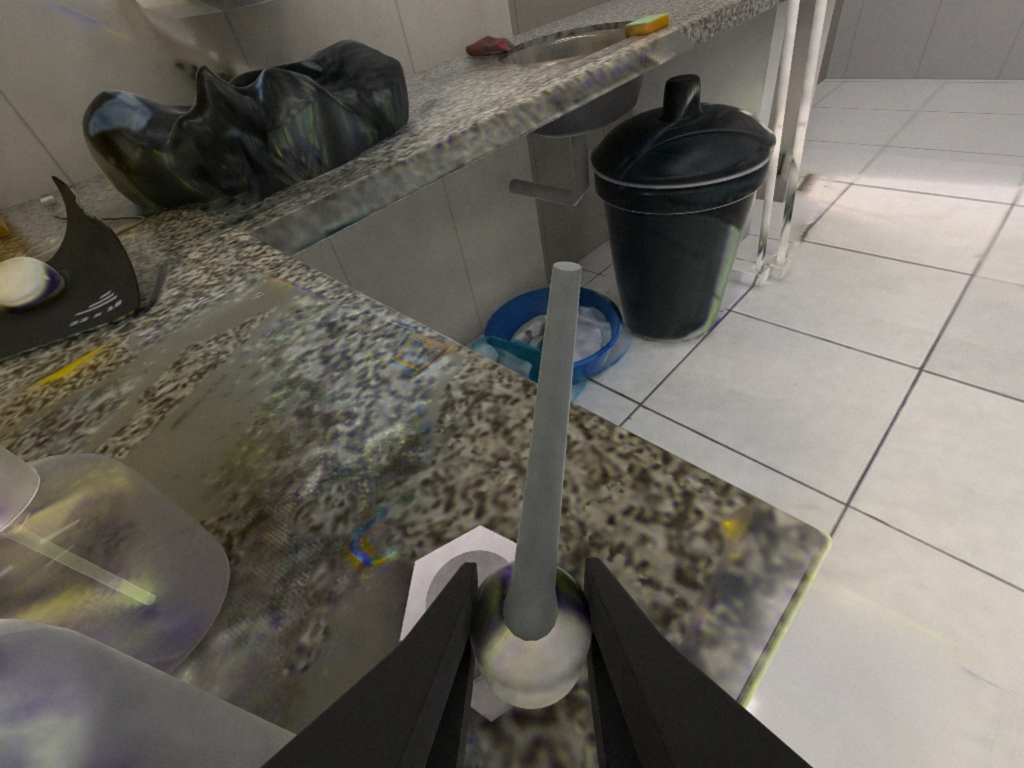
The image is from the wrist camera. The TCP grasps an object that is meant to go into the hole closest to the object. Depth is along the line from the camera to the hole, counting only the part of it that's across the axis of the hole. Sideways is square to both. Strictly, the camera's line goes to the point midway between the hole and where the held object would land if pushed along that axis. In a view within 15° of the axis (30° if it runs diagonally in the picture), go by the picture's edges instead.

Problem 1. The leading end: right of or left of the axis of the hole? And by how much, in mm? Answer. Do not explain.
7.6 mm right
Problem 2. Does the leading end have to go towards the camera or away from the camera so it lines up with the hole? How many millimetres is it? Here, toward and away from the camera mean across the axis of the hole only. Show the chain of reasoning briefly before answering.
Leading end at (530, 643), hole at (473, 596)
Gap along the axis ≈ 9.0 mm
Pushed straight in, it lands at (535, 656)
Its miss has a component of 84.3 px towards the camera
Scale that way ≈ 3.92 px/mm
Offset = 84.3 / 3.92 = 21.5 mm
Answer: 21.5 mm away
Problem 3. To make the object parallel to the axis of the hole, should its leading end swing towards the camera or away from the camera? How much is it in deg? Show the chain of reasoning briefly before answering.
Leading end at (530, 643)
50 mm back along its center line: (531, 555)
If it were straight, that would be at (486, 533)
The difference has a component of 38.2 px towards the camera
At about 5.8 px/mm, that's 38.2 / 5.8 = 6.6 mm
Its top leans asin(6.6 / 50) = 8° that way, so its leading end points away from the camera
Answer: 8° towards
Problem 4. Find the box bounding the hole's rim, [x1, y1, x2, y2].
[425, 550, 521, 649]
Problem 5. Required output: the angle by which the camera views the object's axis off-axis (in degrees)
14
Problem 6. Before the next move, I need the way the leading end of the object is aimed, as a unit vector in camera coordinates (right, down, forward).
[0.03, 0.67, 0.74]
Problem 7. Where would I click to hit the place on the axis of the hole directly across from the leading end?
(465, 581)
